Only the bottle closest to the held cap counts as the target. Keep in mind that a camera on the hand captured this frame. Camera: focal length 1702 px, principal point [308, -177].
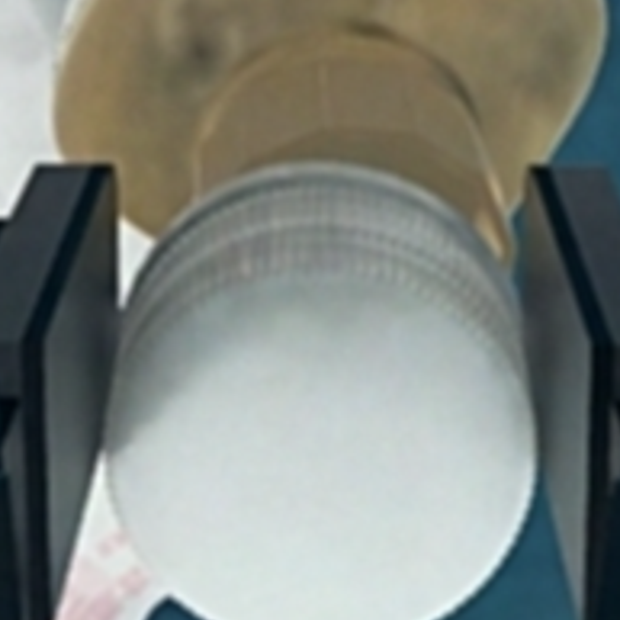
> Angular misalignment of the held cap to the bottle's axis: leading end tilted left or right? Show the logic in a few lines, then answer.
Leading end at [320, 350]
10 mm back along its center line: [320, 408]
If it were straight, that would be at [326, 418]
The difference has a component of 5.2 px left
At about 11.43 px/mm, that's 5.2 / 11.43 = 0.5 mm
Its rear end leans asin(0.5 / 10) = 3° that way, so its leading end points right
Final answer: Right

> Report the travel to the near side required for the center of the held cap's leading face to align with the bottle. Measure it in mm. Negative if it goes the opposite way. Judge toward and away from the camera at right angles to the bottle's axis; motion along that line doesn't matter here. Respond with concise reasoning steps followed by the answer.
Leading end at [320, 350], bottle at [352, 272]
Gap along the axis ≈ 9.3 mm
Pushed straight on, it lands at [315, 294]
Its miss has a component of 17.5 px to the far side
Scale that way ≈ 8.85 px/mm
Offset = 17.5 / 8.85 = 2.0 mm
Final answer: 2.0

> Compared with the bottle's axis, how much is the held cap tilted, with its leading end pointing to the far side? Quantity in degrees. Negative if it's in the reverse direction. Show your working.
If it were straight, the held cap would be seen about 35° from end-on
It's seen about 29° from end-on
Its rear end leans 35 - 29 = 6° to the near side, so its leading end points to the far side
Final answer: 6

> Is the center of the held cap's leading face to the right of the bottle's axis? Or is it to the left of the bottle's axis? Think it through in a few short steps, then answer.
Leading end at [320, 350], bottle at [352, 272]
Gap along the axis ≈ 9.3 mm
Pushed straight on, it lands at [315, 294]
Its miss has a component of 39.1 px left
Scale that way ≈ 10.18 px/mm
Offset = 39.1 / 10.18 = 3.8 mm
Final answer: Left
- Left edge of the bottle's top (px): [189, 290]
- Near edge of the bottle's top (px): [338, 125]
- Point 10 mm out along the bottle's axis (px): [360, 332]
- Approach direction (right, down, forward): [-0.04, -0.30, 0.95]
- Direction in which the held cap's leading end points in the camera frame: [0.01, -0.20, 0.98]
